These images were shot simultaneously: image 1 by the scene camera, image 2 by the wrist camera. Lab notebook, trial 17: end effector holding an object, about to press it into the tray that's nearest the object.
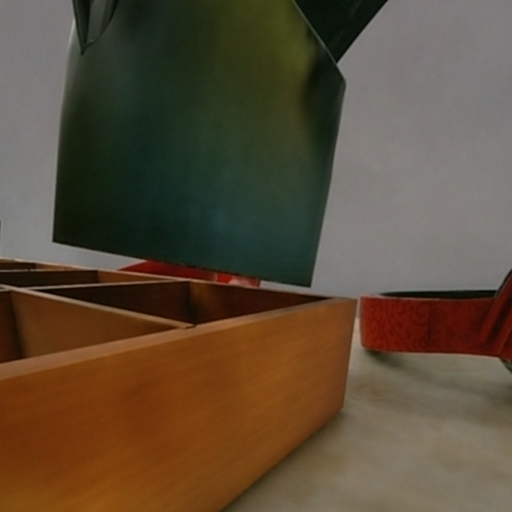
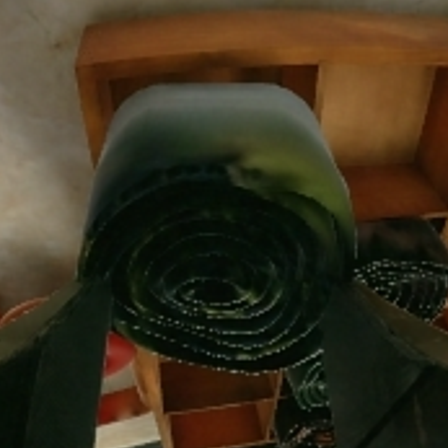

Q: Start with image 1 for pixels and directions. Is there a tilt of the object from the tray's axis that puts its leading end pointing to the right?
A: No
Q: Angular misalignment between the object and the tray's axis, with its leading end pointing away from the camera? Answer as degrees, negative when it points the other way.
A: -4.7
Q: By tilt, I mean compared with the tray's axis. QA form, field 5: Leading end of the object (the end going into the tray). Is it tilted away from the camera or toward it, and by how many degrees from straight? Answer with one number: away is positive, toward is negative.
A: -4.7°
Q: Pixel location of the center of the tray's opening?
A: (189, 294)
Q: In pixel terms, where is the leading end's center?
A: (190, 269)
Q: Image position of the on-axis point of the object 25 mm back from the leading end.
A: (199, 197)
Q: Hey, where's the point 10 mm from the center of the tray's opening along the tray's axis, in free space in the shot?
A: (189, 266)
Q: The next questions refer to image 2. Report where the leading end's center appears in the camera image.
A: (214, 176)
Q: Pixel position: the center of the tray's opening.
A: (212, 162)
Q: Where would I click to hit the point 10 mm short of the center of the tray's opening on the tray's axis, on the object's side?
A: (216, 177)
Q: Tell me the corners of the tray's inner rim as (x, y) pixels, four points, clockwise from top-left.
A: (95, 80), (319, 63), (300, 227), (126, 247)
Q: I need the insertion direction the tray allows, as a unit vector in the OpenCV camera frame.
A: [-0.15, -0.70, 0.70]
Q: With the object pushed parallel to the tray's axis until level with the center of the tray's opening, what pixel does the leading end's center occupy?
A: (210, 163)
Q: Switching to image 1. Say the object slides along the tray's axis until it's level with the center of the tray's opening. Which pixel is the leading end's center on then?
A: (190, 294)
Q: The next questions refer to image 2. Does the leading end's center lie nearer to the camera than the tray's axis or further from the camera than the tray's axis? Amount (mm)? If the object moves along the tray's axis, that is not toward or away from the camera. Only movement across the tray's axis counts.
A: 0 mm
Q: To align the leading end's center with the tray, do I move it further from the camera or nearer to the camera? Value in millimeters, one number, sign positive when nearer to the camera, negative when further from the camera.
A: 0
